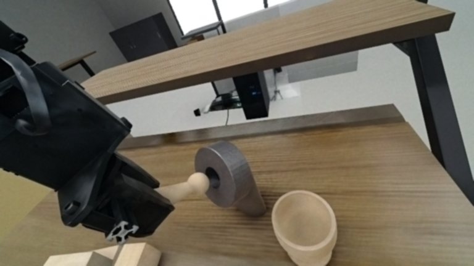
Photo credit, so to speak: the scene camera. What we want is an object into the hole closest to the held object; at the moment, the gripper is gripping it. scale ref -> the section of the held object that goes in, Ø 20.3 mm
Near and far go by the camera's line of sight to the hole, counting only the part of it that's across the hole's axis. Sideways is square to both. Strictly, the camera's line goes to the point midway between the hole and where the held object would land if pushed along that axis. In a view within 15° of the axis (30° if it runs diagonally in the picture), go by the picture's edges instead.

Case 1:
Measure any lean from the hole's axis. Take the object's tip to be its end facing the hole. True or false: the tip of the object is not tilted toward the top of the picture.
True
